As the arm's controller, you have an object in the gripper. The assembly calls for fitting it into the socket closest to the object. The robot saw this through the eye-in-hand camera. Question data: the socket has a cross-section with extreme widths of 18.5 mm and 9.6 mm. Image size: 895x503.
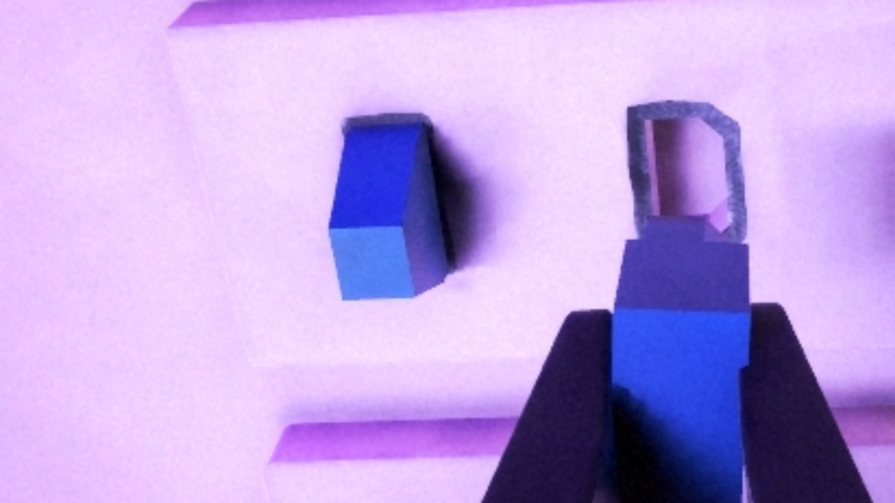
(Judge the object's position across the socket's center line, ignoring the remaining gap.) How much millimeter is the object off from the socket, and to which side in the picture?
1 mm to the right
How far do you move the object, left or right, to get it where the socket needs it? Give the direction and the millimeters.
1 mm left
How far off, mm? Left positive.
-1 mm
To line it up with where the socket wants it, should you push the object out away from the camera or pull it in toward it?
Push out
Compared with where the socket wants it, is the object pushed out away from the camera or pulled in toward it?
Pulled in
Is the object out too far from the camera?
No
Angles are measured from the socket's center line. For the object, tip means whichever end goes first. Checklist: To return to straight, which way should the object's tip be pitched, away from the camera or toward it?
The tip should be pitched 7° toward the camera.
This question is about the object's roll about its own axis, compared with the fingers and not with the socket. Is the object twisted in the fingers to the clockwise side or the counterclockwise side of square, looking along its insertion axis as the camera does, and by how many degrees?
the clockwise side, 5 degrees
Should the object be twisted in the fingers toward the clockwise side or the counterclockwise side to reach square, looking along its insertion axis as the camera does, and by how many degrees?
the counterclockwise side, 5 degrees
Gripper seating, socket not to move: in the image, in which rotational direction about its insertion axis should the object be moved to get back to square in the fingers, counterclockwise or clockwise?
Counterclockwise
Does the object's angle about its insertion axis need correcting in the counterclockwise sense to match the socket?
Yes.
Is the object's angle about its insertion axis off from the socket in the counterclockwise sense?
No.
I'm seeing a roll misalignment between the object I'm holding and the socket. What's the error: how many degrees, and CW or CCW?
5° CW
